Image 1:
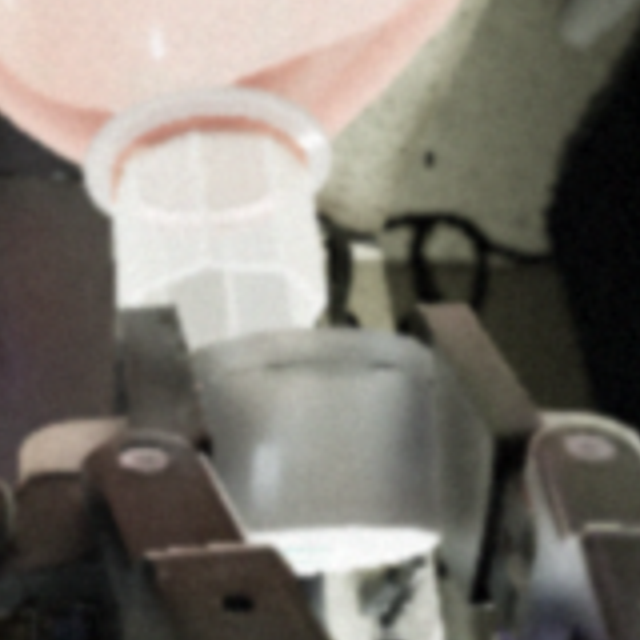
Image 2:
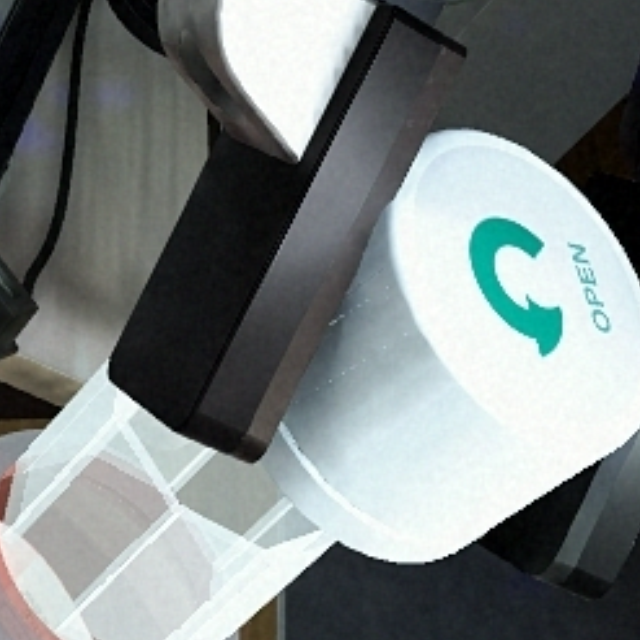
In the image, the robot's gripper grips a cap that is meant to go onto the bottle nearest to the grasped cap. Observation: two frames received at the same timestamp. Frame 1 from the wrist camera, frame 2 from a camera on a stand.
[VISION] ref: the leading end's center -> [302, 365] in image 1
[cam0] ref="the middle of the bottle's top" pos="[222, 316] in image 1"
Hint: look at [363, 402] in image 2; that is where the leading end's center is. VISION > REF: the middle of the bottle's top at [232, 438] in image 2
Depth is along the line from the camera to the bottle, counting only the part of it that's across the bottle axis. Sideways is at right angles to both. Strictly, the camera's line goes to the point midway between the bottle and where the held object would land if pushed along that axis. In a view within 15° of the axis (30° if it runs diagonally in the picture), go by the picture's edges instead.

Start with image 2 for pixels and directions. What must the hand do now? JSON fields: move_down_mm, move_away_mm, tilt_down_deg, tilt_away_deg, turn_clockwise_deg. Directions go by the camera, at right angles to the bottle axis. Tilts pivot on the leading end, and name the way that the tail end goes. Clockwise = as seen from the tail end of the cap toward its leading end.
{"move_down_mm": -5.8, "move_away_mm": -7.0, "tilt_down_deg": -5, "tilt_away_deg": 9, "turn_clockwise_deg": 0}
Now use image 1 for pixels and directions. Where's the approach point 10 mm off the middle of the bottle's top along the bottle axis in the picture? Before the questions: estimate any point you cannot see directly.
[229, 388]
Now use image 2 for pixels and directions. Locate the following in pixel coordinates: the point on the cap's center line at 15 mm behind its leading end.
[470, 326]
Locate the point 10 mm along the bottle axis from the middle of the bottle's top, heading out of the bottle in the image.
[298, 374]
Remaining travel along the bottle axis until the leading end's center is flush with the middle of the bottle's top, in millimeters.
8 mm
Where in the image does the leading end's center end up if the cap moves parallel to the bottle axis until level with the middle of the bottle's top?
[308, 453]
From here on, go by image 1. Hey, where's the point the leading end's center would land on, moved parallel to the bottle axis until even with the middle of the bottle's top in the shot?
[294, 305]
